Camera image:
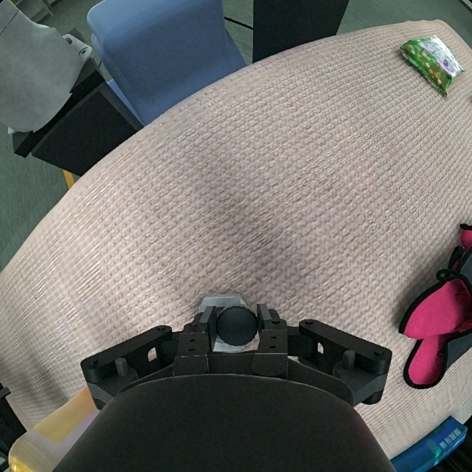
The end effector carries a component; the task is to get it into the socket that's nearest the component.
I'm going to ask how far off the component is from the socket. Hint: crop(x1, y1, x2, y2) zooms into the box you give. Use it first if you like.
crop(200, 270, 310, 380)
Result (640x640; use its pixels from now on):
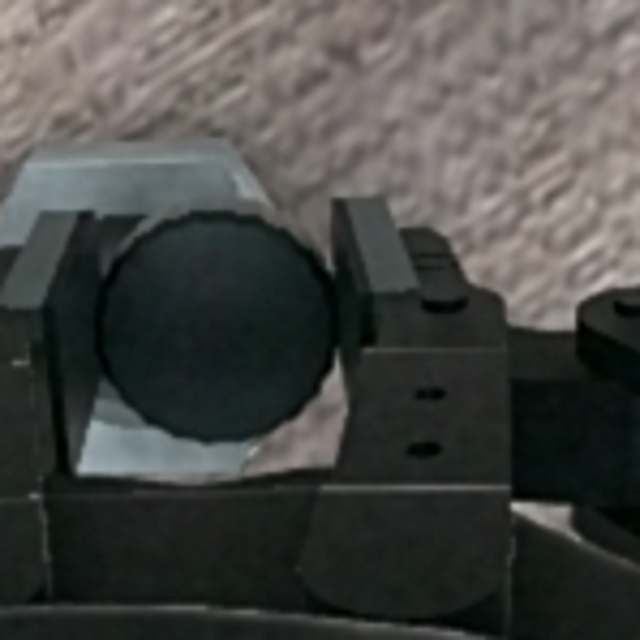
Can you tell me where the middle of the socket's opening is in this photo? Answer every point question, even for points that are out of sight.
(134, 324)
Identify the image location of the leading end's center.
(219, 307)
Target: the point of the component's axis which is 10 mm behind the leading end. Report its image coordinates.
(217, 323)
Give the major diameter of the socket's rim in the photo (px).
234
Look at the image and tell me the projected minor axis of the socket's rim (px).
213
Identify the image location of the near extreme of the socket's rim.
(157, 216)
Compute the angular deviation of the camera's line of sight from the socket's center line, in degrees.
20
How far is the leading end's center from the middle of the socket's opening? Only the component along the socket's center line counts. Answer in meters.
0.0168 m
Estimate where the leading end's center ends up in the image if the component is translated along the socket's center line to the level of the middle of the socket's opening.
(224, 270)
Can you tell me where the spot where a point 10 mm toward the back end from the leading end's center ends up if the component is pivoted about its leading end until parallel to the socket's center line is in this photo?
(216, 332)
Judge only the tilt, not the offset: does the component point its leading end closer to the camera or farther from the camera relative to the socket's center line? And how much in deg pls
7 degrees farther
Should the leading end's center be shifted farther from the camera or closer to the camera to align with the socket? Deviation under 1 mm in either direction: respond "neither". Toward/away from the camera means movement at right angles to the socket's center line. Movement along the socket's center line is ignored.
farther
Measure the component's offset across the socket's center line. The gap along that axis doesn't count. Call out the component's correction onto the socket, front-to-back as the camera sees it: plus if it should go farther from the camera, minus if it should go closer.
+11.3 mm
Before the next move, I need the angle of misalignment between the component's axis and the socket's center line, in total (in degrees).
7
